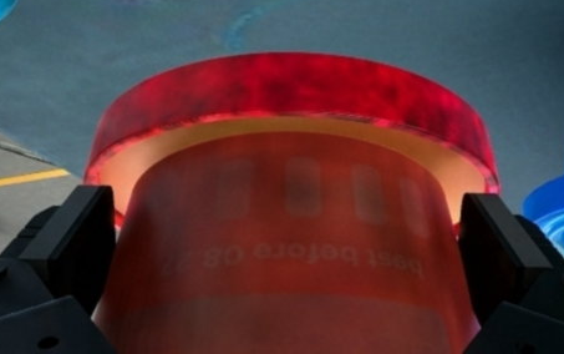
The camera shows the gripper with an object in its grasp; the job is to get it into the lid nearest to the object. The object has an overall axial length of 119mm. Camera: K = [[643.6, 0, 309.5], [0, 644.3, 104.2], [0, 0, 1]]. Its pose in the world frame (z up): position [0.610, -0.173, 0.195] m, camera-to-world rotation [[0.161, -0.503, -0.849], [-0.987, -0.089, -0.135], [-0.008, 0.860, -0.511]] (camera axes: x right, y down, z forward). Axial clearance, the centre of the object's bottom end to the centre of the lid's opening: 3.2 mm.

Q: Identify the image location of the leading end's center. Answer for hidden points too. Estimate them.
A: [289, 209]
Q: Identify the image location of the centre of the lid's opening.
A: [292, 211]
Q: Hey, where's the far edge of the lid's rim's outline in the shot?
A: [290, 268]
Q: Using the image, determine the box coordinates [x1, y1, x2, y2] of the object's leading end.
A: [131, 127, 444, 264]
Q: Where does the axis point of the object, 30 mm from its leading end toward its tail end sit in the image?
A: [287, 322]
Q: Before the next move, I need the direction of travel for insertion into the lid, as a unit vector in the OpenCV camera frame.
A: [0.01, -0.86, 0.51]
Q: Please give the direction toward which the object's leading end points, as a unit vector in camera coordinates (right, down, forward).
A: [-0.01, -0.83, 0.56]
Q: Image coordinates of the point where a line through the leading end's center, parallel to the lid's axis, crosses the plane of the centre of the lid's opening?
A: [289, 198]
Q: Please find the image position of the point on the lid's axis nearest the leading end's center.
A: [292, 222]
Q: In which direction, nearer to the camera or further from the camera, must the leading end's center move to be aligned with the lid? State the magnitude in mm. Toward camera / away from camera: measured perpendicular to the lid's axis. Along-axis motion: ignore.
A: Further, 9.9 mm
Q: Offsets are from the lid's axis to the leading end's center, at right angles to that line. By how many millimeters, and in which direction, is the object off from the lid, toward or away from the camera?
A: 9.9 mm toward the camera
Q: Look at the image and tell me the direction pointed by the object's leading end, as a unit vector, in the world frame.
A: [-0.06, 0.00, -1.00]
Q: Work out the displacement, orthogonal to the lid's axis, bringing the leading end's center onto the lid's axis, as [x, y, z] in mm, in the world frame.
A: [-9.7, -2.2, 0.0]
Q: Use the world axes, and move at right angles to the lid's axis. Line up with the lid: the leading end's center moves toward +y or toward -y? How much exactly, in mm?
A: -y, 2.2 mm
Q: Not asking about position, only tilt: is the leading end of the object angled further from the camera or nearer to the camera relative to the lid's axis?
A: Further
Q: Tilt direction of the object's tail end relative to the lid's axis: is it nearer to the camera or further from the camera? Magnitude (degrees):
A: Nearer, 4 degrees
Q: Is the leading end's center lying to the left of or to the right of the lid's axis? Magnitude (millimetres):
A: Left, 0.9 mm
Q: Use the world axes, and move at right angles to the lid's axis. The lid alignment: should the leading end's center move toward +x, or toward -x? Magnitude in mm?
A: -x, 9.7 mm
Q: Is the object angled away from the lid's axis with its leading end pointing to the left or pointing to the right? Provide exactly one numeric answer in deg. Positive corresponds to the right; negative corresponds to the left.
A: -1
